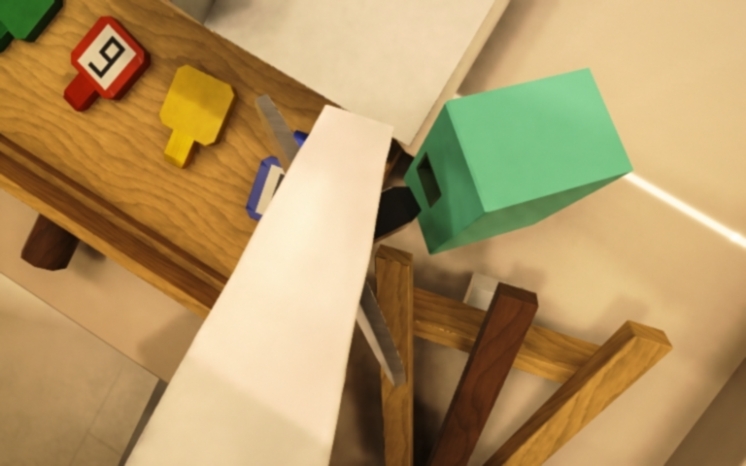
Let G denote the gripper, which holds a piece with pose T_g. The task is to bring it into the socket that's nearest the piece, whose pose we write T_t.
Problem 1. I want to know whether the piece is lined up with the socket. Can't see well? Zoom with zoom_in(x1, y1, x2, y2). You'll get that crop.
zoom_in(330, 130, 460, 260)
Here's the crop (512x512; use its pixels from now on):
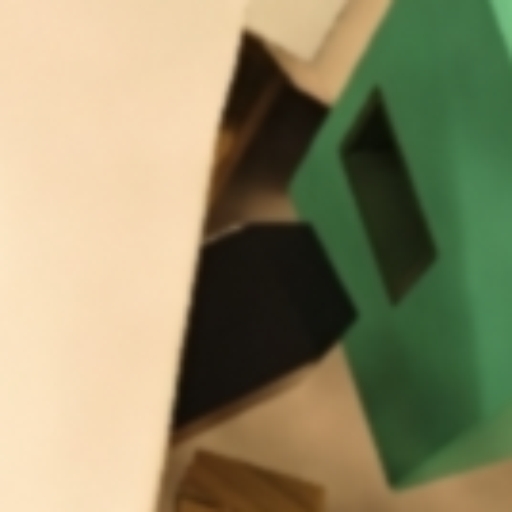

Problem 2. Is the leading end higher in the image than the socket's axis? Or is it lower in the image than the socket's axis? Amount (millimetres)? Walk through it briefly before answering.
Leading end at [327, 279], socket at [385, 199]
Gap along the axis ≈ 6.6 mm
Pushed straight in, it lands at [419, 254]
Its miss has a component of 61.5 px toward the bottom of the picture
Scale that way ≈ 14.81 px/mm
Offset = 61.5 / 14.81 = 4.2 mm
Answer: 4.2 mm lower

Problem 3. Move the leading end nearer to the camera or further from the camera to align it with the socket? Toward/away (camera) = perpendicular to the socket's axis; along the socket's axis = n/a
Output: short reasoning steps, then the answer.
Leading end at [327, 279], socket at [385, 199]
Gap along the axis ≈ 6.6 mm
Pushed straight in, it lands at [419, 254]
Its miss has a component of 19.2 px nearer to the camera
Scale that way ≈ 4.84 px/mm
Offset = 19.2 / 4.84 = 4.0 mm
Answer: Further

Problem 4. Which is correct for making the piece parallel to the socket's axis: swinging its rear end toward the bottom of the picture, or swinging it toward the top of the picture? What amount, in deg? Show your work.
Leading end at [327, 279]
10 mm back along its center line: [193, 345]
If it were straight, that would be at [184, 318]
The difference has a component of 28.0 px toward the bottom of the picture
At about 15.34 px/mm, that's 28.0 / 15.34 = 1.8 mm
Its rear end leans asin(1.8 / 10) = 10° that way, so its leading end points toward the top of the picture
Answer: 10 degrees up
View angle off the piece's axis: 76 degrees
